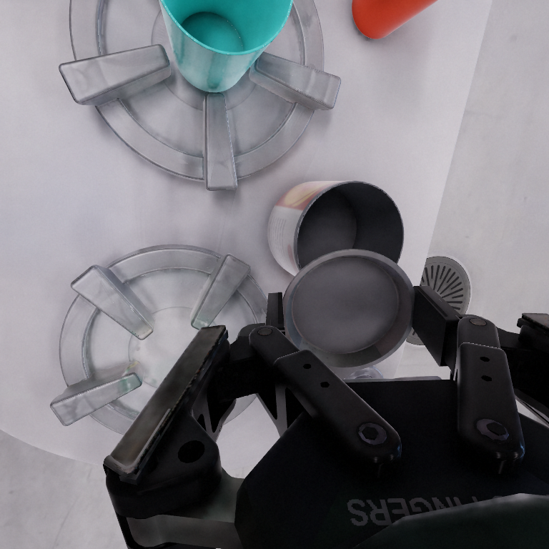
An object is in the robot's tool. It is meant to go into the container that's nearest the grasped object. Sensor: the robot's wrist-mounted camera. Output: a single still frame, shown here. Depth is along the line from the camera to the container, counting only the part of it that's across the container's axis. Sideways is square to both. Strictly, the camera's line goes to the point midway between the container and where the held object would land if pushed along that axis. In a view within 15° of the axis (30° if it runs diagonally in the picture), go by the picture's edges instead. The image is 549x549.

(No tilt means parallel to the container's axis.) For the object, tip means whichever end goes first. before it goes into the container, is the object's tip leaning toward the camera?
no
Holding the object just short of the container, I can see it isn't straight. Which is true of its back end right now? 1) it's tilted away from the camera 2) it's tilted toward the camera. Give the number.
2
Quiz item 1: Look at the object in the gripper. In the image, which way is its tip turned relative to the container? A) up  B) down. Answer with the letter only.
A
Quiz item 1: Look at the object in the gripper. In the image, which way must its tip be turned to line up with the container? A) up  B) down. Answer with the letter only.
B
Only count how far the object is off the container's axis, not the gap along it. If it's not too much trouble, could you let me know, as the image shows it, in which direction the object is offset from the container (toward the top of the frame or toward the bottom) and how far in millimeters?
Toward the bottom of the frame, 31.2 mm
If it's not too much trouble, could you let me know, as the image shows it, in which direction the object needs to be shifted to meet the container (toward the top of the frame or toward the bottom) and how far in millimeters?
Toward the top of the frame, 31.2 mm
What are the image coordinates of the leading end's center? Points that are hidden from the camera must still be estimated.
(344, 306)
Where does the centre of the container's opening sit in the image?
(352, 242)
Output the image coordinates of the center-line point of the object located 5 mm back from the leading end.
(346, 311)
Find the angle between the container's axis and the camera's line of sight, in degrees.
29 degrees
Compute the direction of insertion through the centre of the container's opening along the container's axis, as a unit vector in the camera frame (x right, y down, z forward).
[-0.26, -0.23, 0.94]
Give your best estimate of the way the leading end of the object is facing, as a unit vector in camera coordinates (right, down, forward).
[-0.01, -0.35, 0.94]
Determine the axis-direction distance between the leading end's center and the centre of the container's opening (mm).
10.2 mm
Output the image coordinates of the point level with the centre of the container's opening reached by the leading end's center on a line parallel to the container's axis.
(335, 300)
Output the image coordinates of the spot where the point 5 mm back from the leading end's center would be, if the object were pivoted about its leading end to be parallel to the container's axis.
(349, 310)
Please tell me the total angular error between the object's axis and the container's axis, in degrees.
16 degrees
